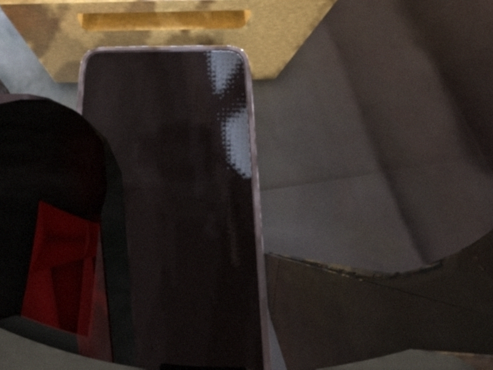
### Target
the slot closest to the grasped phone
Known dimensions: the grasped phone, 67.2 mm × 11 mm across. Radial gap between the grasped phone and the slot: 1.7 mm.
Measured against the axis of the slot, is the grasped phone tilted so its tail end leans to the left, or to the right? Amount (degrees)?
1.4° left
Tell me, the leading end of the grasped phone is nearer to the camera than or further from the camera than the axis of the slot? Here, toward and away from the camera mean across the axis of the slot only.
further
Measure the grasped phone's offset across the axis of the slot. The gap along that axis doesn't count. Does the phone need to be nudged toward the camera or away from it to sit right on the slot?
Toward it
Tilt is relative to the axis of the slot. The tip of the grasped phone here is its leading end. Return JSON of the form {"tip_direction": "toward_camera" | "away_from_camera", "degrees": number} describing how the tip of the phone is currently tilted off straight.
{"tip_direction": "toward_camera", "degrees": 4.6}
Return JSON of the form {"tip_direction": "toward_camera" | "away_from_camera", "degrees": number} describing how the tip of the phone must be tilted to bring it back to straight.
{"tip_direction": "away_from_camera", "degrees": 4.6}
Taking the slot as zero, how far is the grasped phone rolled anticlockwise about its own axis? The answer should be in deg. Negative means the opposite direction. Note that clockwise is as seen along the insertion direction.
2.7
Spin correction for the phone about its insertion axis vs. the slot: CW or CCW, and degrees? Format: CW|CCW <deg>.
CW 2.7
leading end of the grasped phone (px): (163, 49)
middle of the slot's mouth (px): (162, 21)
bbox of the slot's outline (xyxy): [76, 9, 252, 31]
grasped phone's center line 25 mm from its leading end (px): (162, 109)
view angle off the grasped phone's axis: 67.6°
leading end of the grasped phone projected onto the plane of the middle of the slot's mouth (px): (163, 23)
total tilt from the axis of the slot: 4.8°
